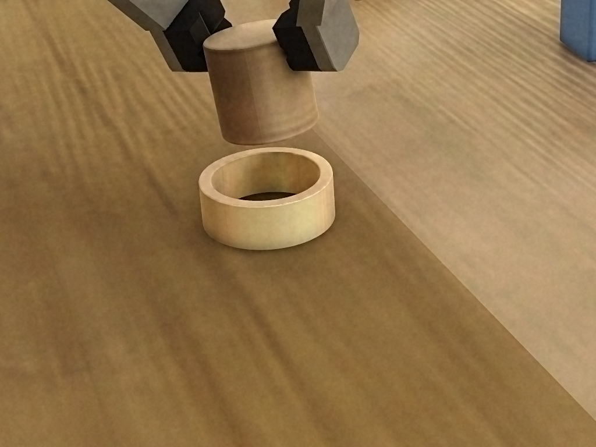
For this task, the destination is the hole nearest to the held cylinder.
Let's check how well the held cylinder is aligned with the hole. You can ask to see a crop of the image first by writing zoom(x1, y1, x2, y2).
zoom(170, 0, 420, 250)
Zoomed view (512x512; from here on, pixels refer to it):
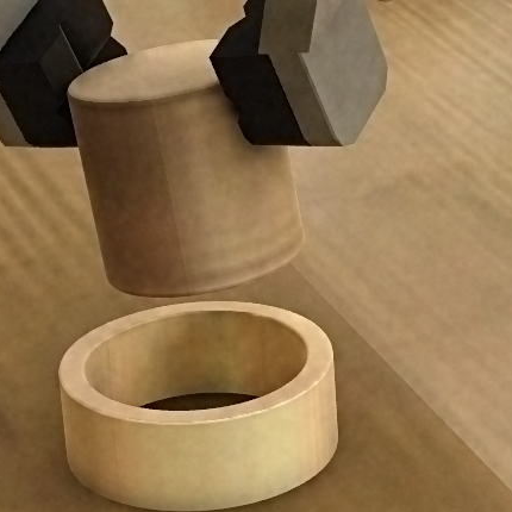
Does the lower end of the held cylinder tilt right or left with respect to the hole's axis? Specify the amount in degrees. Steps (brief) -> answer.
Lower end at (206, 262)
20 mm back along its center line: (180, 129)
If it were straight, that would be at (196, 131)
The difference has a component of 15.8 px left
At about 7.1 px/mm, that's 15.8 / 7.1 = 2.2 mm
Its upper end leans asin(2.2 / 20) = 6° that way, so its lower end points right
Final answer: 6° right
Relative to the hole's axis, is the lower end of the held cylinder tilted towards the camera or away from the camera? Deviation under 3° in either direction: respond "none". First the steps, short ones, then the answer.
If it were straight, the held cylinder would be seen about 66° from end-on
It's seen about 71° from end-on
Its upper end leans 71 - 66 = 5° away from the camera, so its lower end points towards the camera
Final answer: towards
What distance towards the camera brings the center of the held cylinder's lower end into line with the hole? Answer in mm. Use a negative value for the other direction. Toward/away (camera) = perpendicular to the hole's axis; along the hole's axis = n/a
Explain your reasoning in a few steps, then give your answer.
Lower end at (206, 262), hole at (196, 359)
Gap along the axis ≈ 13.8 mm
Pushed straight in, it lands at (213, 347)
Its miss has a component of 9.9 px away from the camera
Scale that way ≈ 2.98 px/mm
Offset = 9.9 / 2.98 = 3.3 mm
Final answer: 3.3
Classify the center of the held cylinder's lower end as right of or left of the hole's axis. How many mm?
2.6 mm right
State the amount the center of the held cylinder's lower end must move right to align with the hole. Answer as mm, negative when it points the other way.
-2.6
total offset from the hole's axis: 4.2 mm
